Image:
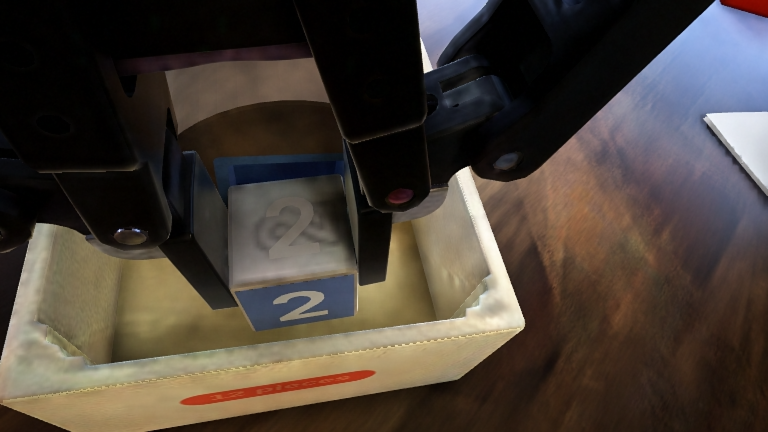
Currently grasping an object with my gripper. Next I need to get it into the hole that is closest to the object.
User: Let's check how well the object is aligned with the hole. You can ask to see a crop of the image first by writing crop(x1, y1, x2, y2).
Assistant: crop(170, 110, 410, 350)
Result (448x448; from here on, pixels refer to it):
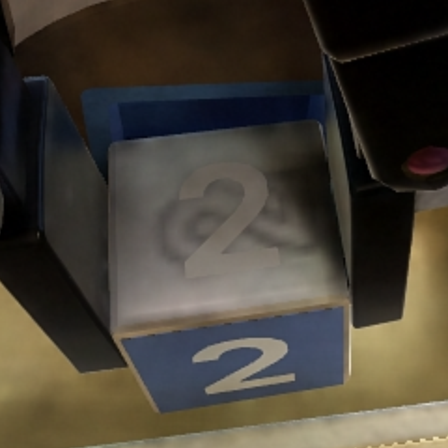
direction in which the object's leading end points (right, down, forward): [-0.19, -0.83, 0.52]

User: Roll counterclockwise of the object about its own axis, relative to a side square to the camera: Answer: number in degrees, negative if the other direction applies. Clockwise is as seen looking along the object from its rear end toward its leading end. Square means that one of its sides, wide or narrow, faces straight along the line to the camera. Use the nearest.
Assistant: 3.4

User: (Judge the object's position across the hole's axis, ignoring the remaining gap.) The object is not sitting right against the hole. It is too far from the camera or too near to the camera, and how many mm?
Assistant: Too far from the camera, by 2.4 mm.

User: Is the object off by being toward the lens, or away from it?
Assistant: Away from the lens, 2.4 mm.
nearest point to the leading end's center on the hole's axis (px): (228,175)
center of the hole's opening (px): (226,164)

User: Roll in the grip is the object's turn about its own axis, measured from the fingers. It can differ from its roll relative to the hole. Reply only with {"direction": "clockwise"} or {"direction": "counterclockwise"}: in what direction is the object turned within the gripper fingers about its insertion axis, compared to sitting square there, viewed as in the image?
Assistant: {"direction": "clockwise"}
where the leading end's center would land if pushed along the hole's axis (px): (225,172)

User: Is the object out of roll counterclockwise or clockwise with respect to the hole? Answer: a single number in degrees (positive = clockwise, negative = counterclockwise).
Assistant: -7.1

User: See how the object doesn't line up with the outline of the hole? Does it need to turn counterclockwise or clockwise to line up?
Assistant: clockwise
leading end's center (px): (227,183)
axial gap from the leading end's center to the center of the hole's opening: 0.0021 m
